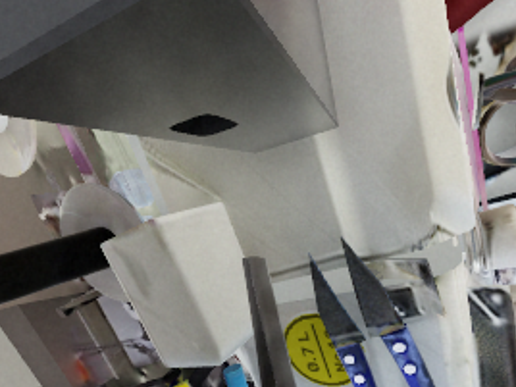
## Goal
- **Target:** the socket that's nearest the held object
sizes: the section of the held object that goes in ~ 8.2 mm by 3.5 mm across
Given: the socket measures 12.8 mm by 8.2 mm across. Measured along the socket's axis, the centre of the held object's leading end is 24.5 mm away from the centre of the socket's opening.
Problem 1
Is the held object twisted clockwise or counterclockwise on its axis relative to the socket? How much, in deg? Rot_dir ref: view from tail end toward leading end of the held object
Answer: clockwise, 1 degree

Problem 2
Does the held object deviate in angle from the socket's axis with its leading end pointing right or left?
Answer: right

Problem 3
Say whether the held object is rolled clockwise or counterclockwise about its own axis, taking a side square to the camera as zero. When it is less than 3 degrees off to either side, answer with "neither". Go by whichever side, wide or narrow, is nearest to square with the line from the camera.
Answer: counterclockwise

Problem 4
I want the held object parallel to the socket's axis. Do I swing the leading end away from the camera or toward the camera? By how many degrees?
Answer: toward, 18 degrees

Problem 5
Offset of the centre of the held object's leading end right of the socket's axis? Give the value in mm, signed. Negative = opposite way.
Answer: +1.5

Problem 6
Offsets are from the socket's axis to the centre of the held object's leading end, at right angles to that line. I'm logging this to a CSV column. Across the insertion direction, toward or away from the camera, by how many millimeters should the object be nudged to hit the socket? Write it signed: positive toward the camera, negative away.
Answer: 2.0

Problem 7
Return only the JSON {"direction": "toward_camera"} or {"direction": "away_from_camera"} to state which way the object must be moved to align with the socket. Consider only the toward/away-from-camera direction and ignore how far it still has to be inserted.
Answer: {"direction": "toward_camera"}
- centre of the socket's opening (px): (206, 126)
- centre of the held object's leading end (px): (254, 258)
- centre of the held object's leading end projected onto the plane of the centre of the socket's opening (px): (215, 127)
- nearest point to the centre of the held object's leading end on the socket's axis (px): (247, 262)
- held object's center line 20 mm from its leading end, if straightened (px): (279, 341)
